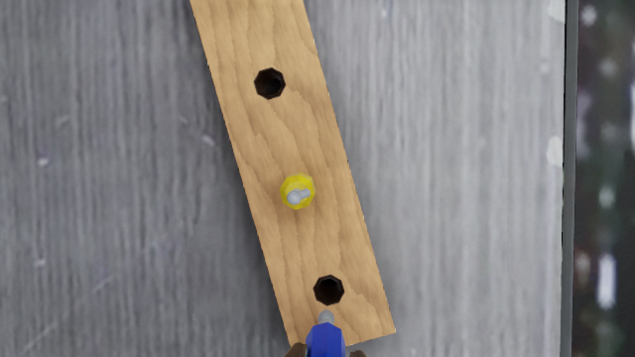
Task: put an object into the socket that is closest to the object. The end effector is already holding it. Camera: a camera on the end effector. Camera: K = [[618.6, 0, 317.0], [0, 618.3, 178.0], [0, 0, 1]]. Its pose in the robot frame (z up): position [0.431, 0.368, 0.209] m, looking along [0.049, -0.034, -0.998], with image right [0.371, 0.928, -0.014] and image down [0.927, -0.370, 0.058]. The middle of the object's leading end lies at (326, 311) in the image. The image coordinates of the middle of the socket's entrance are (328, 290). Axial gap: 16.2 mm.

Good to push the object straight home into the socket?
Not yet. Tilt the object's tail end 8 degrees up in the image, pivoting on its leading end. Shift the object 1 mm right and 2 mm up in the image. Then slide it straight in.

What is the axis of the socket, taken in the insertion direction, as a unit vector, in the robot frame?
[0.00, 0.00, -1.00]

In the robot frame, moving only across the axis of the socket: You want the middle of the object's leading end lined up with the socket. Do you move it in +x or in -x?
-x

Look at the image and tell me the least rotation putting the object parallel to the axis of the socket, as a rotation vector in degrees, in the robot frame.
[-4, -7, 0]

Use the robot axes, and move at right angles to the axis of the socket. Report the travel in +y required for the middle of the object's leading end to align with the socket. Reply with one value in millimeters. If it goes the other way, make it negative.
1

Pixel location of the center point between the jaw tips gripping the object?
(324, 342)

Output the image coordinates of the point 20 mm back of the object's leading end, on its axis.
(325, 345)

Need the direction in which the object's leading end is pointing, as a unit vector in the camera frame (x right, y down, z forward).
[0.03, -0.20, 0.98]

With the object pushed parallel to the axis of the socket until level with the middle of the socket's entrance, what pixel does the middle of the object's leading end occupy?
(326, 296)

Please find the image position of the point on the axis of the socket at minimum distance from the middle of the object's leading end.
(329, 304)
